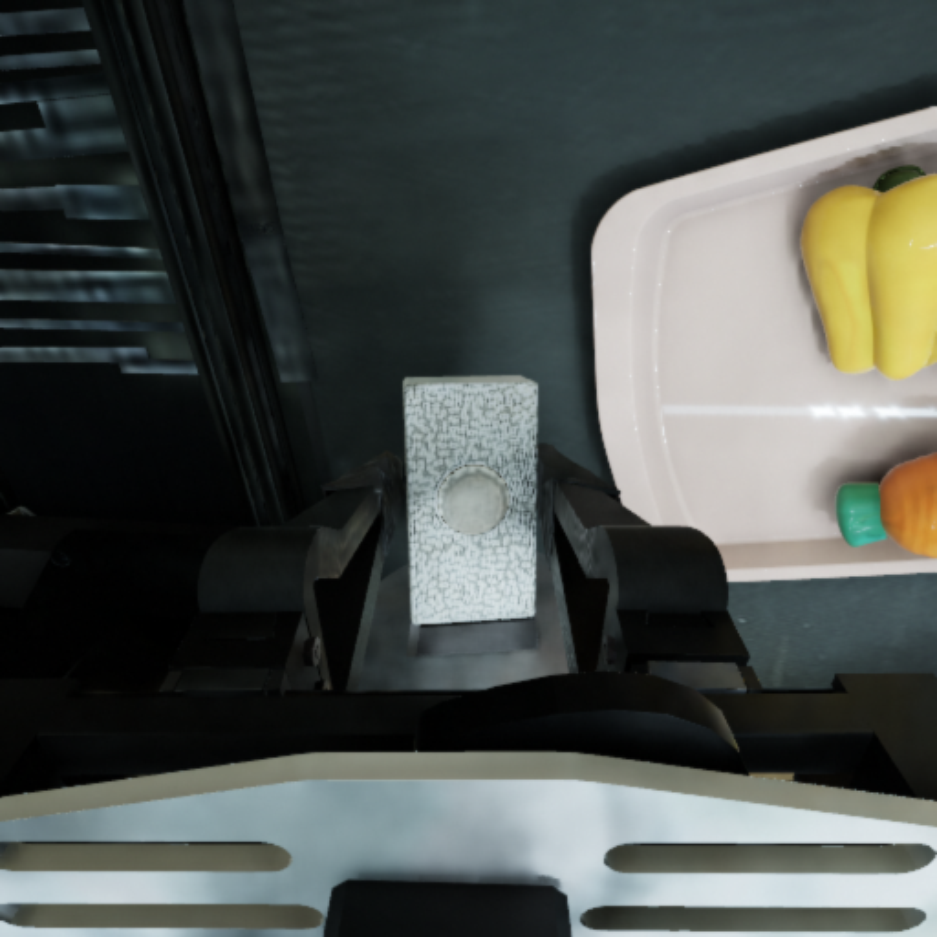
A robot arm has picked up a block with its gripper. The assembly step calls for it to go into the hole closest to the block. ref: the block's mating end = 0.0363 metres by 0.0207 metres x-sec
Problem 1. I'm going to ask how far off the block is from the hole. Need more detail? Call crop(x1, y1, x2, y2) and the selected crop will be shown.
crop(130, 360, 610, 840)
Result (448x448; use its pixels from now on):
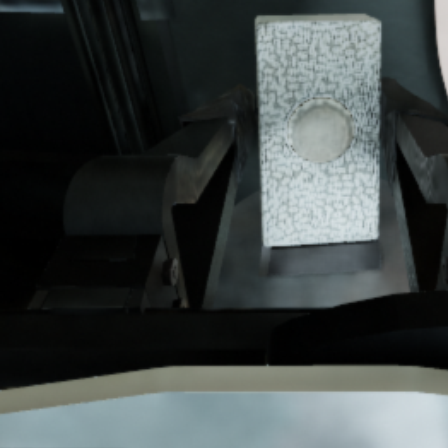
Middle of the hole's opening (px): [320, 245]
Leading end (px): [317, 229]
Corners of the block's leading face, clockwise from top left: [261, 218], [365, 212], [378, 240], [262, 248]
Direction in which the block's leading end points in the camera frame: [0.01, 0.97, 0.23]
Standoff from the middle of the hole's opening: 0.008 m
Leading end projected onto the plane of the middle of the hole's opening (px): [320, 246]
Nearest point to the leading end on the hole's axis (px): [317, 228]
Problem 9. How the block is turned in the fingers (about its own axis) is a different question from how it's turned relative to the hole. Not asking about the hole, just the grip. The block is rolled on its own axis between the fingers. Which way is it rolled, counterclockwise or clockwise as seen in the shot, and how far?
Counterclockwise, 8°
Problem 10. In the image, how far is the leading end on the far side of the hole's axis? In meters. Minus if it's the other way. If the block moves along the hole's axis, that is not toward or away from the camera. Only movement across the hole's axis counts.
0.000
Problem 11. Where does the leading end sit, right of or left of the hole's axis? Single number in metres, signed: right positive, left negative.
0.000
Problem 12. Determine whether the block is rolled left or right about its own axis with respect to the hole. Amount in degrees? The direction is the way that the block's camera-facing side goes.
Right, 9 degrees
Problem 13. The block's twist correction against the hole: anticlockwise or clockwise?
The twist correction is clockwise.
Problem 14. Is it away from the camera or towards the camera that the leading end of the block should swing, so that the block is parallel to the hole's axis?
Away
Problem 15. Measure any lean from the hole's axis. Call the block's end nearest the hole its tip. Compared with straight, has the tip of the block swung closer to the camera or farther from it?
closer
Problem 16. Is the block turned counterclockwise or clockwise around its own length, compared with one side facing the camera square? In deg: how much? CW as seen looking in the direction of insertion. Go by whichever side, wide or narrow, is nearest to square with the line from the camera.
Counterclockwise, 7 degrees
